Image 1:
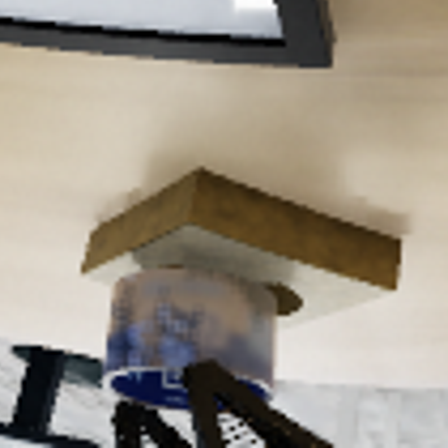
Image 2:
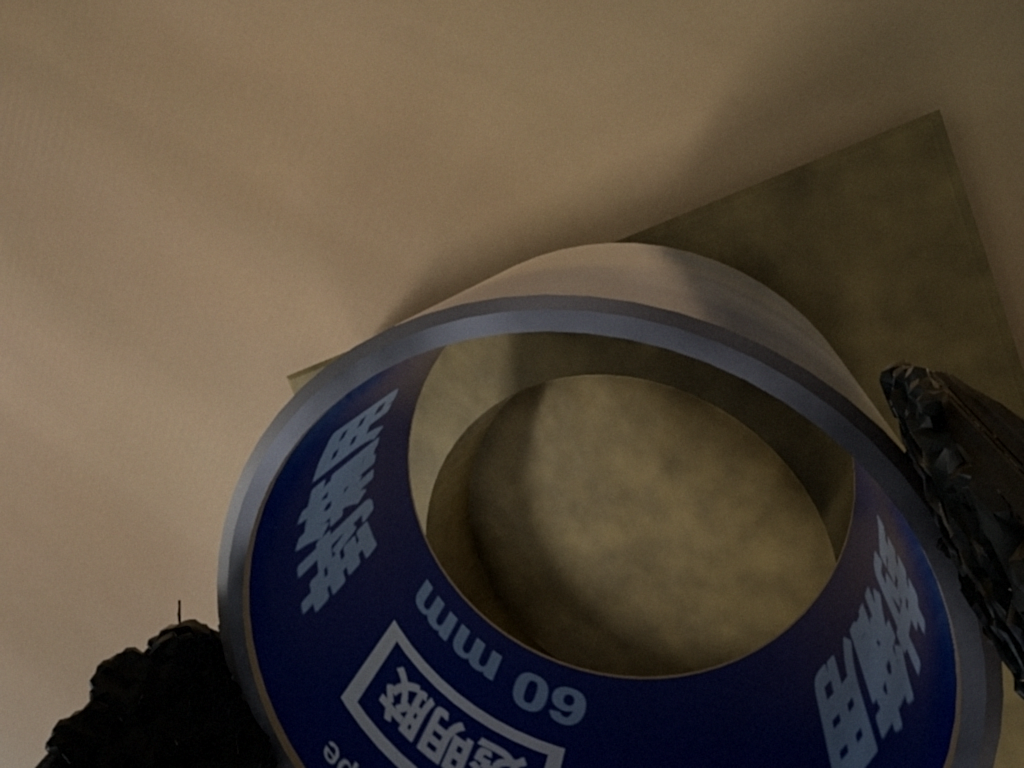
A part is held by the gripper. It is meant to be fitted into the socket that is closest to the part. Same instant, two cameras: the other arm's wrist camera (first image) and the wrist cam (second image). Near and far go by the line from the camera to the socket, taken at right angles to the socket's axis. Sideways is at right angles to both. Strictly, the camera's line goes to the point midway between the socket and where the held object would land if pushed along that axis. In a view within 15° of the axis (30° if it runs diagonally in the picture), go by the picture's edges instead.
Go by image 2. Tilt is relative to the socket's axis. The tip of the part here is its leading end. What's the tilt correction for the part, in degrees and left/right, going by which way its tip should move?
8° right
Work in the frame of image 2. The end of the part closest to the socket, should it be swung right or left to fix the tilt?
It should be swung right.
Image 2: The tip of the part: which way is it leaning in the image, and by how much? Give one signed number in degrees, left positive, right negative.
8°
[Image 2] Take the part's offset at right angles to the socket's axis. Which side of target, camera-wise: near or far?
Near.
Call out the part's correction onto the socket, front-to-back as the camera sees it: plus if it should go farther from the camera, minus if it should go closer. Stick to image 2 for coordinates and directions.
+24.9 mm
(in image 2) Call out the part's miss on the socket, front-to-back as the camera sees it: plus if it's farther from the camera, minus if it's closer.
-24.9 mm
